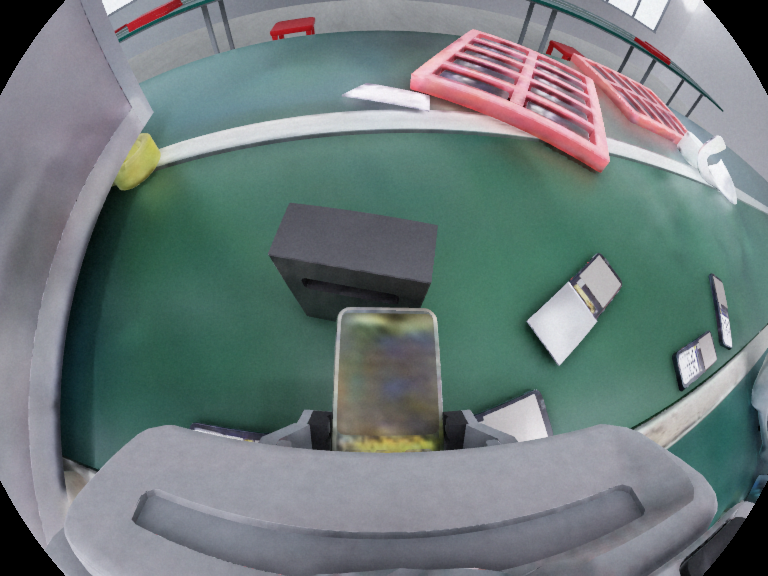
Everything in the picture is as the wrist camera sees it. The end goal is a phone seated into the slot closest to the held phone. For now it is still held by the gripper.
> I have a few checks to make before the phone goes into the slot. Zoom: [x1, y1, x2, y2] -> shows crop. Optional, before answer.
[260, 200, 530, 470]
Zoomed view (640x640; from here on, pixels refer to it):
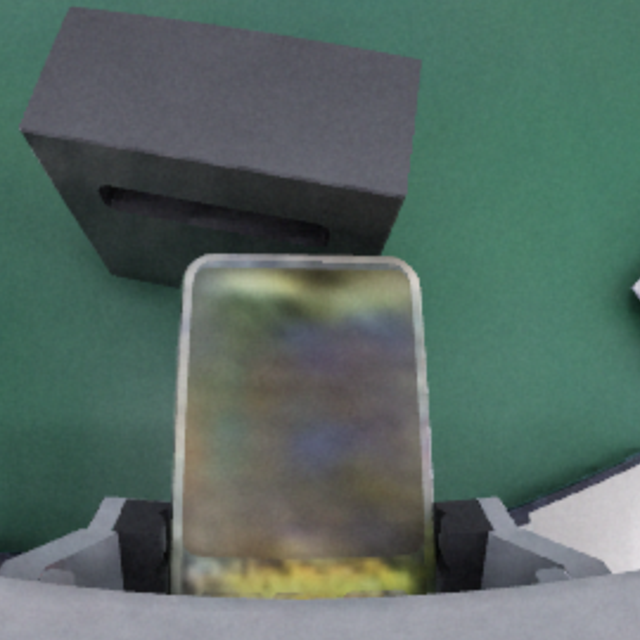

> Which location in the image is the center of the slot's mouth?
(212, 217)

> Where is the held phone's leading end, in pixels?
(300, 260)

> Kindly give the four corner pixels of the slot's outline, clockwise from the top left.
(94, 182), (331, 226), (326, 249), (107, 208)

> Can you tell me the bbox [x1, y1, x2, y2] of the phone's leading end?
[196, 249, 405, 270]

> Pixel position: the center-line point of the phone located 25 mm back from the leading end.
(301, 360)

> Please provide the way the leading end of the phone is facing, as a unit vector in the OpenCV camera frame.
[0.00, -0.88, 0.47]

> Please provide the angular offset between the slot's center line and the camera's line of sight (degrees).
69

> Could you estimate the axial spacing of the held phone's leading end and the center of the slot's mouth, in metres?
0.0074

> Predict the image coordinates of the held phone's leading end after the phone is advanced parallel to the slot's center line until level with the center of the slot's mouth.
(306, 232)

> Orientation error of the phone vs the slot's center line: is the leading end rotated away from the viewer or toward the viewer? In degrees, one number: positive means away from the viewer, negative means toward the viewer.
6

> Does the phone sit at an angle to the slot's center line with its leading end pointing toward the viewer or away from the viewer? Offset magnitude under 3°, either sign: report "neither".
away

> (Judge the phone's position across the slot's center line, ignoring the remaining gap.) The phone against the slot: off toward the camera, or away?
toward the camera

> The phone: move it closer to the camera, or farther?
Farther

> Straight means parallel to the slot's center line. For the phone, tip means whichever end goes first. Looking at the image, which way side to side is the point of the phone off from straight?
Left

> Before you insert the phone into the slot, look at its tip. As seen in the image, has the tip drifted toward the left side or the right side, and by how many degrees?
The left side, 10 degrees
